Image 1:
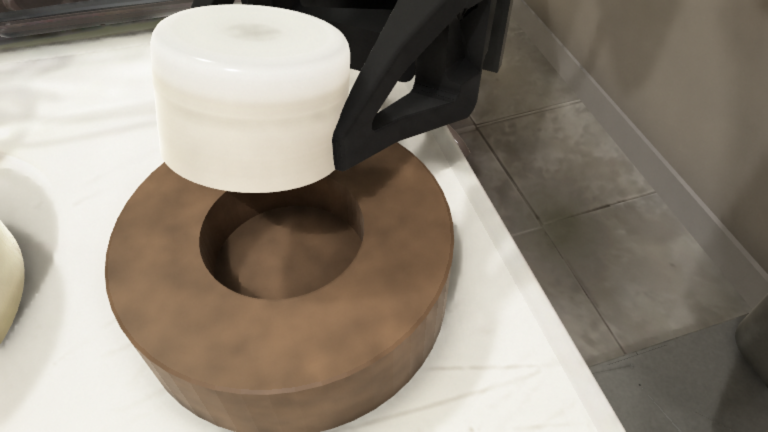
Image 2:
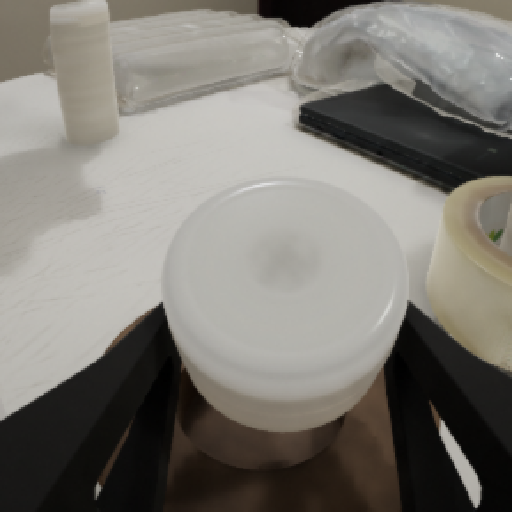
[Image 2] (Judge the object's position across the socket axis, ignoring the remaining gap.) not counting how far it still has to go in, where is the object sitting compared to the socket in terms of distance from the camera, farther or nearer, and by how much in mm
nearer, 3.9 mm
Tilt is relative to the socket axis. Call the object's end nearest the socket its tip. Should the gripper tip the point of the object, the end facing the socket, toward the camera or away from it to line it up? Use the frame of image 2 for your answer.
Toward the camera
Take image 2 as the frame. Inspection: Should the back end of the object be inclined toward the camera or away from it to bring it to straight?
The back end should be inclined 17.6° away from the camera.
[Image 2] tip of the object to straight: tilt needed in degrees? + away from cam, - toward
-17.6°
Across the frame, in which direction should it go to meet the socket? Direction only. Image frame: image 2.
left
